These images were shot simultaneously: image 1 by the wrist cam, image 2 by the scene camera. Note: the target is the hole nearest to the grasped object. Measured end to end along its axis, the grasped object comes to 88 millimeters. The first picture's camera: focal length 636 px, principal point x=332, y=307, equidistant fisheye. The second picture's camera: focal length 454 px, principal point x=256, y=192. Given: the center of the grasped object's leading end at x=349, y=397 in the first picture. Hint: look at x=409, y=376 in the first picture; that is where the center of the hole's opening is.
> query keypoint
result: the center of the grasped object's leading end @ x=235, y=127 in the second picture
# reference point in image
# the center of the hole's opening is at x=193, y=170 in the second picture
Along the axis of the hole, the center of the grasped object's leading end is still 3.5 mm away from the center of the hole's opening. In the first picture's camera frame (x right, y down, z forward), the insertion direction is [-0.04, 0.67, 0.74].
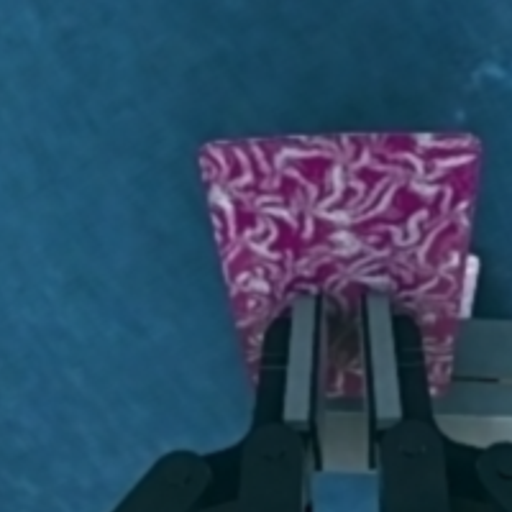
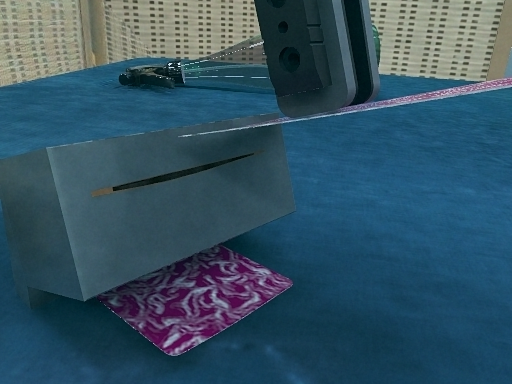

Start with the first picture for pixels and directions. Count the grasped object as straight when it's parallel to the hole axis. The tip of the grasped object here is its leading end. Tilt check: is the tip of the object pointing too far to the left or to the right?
right

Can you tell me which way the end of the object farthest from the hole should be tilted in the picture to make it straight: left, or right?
Right

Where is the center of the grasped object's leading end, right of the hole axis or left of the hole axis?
left

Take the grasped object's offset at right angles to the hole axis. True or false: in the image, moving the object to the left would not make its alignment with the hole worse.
False

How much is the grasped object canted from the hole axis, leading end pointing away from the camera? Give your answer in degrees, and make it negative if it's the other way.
-0.5

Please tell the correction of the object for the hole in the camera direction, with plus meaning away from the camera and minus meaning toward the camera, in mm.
+13.9 mm

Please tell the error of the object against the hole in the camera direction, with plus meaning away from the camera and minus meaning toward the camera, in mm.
-13.9 mm
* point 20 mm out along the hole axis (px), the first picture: x=419, y=335
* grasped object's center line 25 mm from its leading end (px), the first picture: x=347, y=342
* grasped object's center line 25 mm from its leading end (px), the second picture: x=298, y=117
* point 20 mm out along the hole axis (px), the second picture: x=238, y=165
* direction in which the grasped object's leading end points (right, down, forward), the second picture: [-0.78, 0.04, 0.62]
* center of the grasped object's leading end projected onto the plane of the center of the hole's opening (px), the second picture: x=228, y=128
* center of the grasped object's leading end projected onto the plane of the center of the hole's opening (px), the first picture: x=349, y=404

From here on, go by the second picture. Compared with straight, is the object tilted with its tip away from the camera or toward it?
It's tilted with its tip toward the camera.

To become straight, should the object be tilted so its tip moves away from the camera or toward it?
It should be tilted so its tip moves away from the camera.
